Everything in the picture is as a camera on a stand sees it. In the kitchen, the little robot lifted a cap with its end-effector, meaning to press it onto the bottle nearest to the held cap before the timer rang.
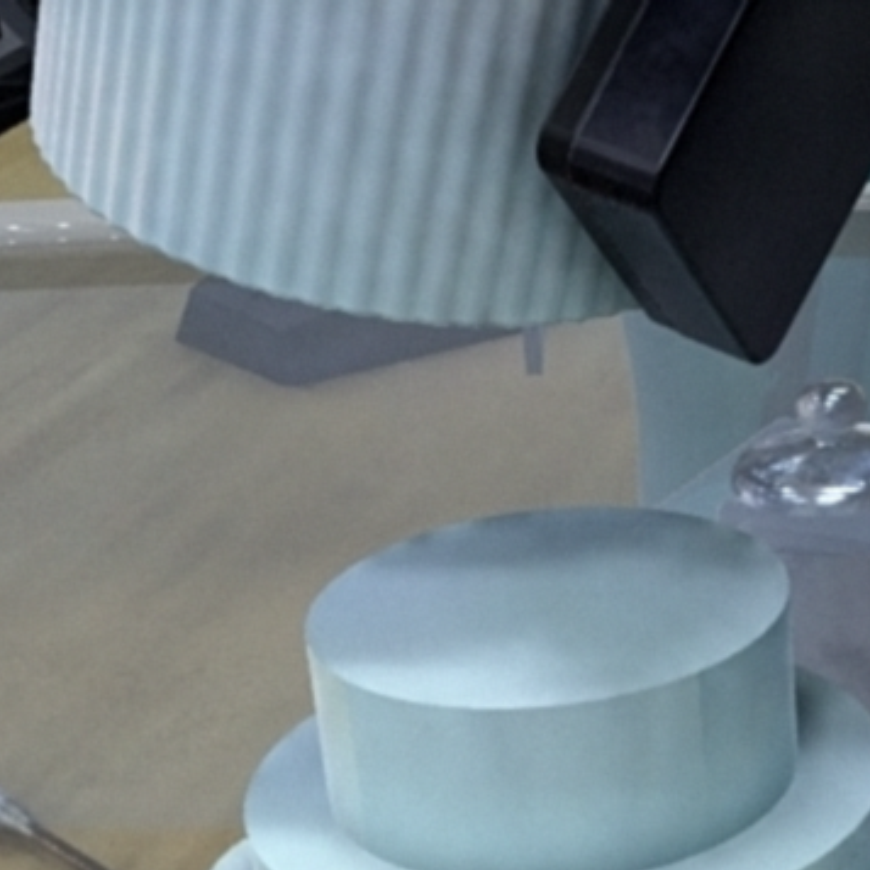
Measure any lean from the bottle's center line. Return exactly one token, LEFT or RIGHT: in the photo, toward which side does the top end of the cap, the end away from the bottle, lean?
RIGHT
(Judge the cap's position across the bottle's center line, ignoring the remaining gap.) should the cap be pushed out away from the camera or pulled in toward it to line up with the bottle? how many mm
pulled in toward the camera, 12.3 mm
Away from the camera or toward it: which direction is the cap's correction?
Toward the camera.
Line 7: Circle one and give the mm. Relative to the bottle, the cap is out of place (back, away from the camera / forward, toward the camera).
Back, away from the camera, 12.3 mm
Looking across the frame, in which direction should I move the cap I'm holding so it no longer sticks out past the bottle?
To the right.
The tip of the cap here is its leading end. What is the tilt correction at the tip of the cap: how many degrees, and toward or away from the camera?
9° toward the camera
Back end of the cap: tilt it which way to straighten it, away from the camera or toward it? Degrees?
Away from the camera, 9°
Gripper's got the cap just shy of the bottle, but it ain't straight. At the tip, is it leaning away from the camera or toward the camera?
Away
